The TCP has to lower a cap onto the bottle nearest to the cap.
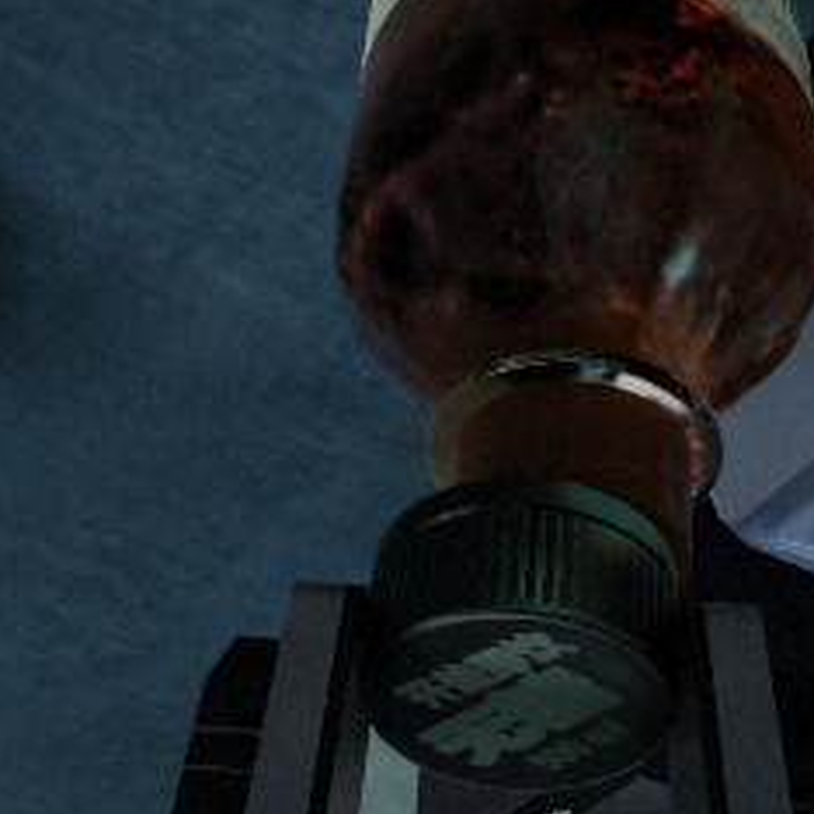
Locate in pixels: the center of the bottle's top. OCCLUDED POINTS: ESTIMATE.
[569, 563]
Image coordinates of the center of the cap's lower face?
[523, 576]
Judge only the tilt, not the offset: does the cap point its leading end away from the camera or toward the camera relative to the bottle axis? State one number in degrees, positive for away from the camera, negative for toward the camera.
+4
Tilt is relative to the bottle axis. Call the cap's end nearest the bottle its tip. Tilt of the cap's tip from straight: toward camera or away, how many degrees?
Away, 4°
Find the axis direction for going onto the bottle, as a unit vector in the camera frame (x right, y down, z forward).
[0.09, -0.69, 0.72]
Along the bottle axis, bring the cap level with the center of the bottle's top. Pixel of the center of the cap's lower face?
[524, 550]
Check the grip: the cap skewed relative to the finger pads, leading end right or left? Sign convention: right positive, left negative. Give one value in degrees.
0
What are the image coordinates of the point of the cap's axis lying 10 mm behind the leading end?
[521, 659]
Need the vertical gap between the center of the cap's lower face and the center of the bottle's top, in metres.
0.003
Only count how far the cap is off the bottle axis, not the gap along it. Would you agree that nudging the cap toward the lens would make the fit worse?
Yes
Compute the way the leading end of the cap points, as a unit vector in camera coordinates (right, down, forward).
[0.09, -0.64, 0.76]
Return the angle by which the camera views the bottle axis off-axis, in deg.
55
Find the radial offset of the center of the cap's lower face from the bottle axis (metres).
0.005
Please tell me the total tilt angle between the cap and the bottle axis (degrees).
4
